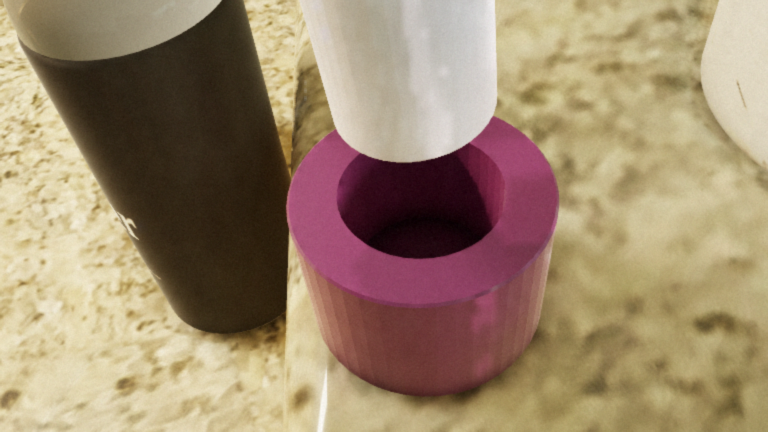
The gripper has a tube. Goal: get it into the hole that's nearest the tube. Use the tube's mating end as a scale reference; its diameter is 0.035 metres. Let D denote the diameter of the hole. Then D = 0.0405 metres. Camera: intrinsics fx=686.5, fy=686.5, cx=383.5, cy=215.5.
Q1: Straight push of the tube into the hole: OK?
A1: No. Swing the tube's rear end 5° to the right, pivoting on its bottom. Then push it straight in.
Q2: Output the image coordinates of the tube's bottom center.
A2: [414, 106]
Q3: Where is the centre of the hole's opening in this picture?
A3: [420, 190]
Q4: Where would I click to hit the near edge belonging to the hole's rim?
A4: [424, 259]
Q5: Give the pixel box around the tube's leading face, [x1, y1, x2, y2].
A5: [334, 54, 496, 166]
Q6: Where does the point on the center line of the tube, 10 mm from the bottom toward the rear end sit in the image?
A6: [408, 69]
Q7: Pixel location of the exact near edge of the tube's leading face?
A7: [418, 166]
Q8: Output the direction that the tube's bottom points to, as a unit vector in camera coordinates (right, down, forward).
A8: [0.16, 0.62, 0.77]
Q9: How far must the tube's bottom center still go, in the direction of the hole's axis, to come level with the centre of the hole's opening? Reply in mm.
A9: 26.0 mm
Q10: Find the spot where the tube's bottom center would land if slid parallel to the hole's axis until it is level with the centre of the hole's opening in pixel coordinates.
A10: [419, 189]
